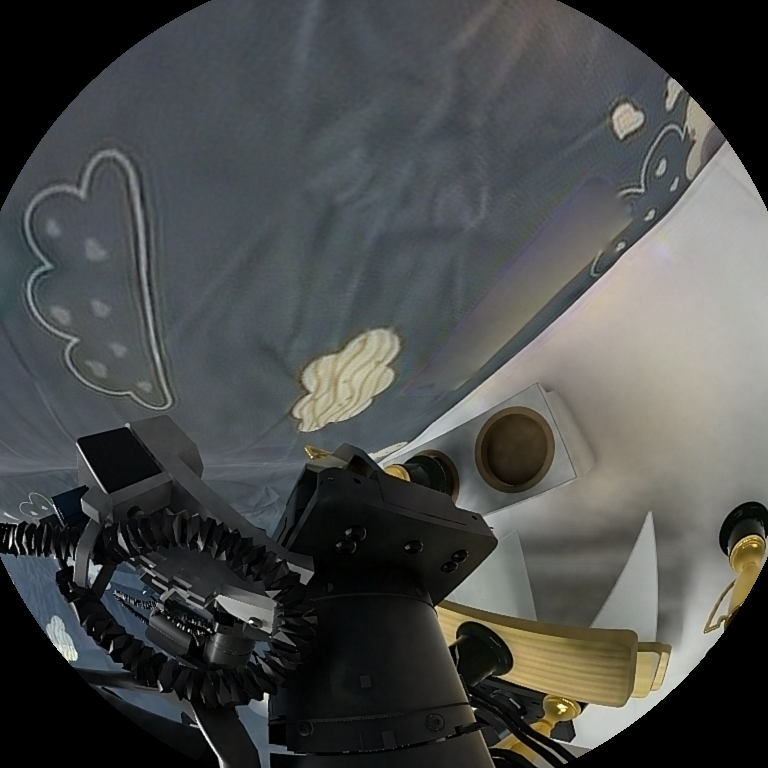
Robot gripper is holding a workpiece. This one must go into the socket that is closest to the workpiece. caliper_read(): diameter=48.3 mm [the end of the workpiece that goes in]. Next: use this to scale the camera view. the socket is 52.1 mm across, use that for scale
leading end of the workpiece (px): (420, 484)
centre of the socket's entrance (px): (427, 486)
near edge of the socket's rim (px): (453, 486)
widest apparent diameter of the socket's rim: 61 px
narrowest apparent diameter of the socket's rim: 50 px
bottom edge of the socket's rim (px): (425, 516)
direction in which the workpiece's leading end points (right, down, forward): [0.68, 0.27, 0.68]
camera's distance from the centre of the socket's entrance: 24.8 cm
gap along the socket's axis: 15 mm
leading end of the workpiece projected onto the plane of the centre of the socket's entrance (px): (431, 485)
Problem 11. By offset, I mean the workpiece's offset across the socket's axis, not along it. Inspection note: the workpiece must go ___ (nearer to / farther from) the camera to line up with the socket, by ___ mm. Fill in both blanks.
Farther from, 4 mm
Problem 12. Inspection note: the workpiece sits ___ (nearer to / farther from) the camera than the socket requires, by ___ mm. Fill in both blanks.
Nearer to, 4 mm
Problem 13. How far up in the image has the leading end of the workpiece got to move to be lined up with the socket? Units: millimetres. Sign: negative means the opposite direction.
-1
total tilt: 2°
